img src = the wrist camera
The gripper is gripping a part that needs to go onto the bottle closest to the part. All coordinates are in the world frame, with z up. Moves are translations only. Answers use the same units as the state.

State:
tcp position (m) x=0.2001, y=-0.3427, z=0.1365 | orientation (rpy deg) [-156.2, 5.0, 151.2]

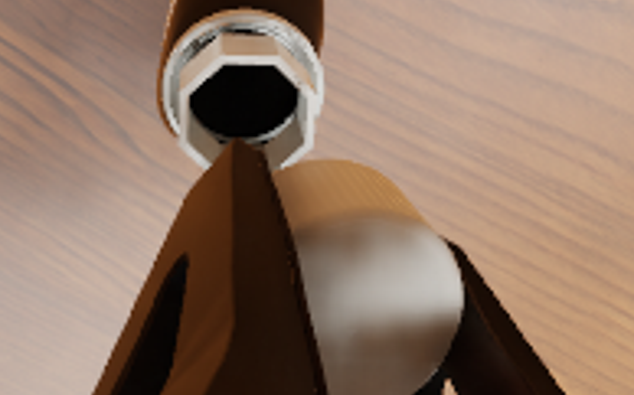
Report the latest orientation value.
[-156.2, 5.0, 151.2]
